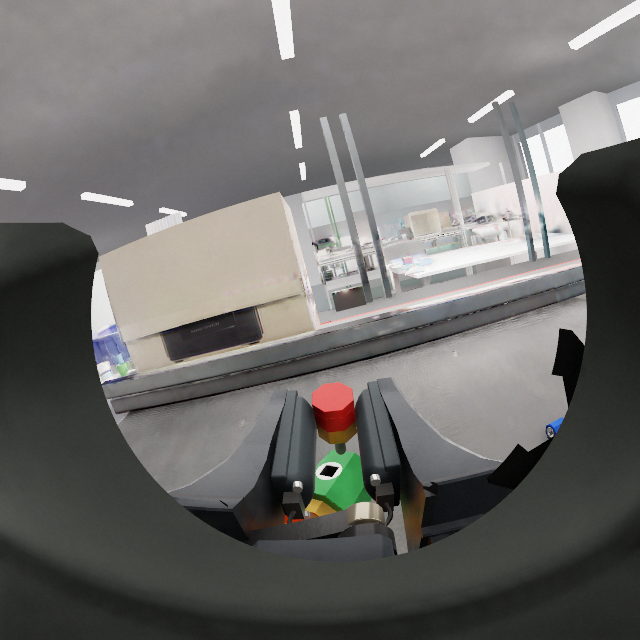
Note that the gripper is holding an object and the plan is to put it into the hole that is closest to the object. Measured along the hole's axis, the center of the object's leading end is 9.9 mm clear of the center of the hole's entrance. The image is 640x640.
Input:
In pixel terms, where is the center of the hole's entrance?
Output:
x=328, y=470
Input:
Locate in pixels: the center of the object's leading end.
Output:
x=341, y=452
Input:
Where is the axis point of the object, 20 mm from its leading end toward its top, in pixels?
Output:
x=336, y=424
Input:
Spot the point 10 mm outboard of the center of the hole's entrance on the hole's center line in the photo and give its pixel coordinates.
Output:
x=324, y=455
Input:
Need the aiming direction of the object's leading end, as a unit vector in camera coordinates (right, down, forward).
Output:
[0.14, 0.86, 0.50]
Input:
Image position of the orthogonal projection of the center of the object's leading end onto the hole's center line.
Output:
x=324, y=455
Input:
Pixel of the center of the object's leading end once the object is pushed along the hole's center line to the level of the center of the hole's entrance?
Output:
x=345, y=467
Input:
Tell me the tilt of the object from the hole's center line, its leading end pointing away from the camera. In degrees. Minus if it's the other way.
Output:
+17
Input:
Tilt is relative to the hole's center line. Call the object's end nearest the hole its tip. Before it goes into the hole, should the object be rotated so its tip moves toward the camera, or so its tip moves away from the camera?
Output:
It should be rotated so its tip moves toward the camera.
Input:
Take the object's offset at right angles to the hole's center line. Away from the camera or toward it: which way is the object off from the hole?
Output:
toward
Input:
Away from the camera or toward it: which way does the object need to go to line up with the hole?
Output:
away
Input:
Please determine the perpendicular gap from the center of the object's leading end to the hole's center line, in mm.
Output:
8.2
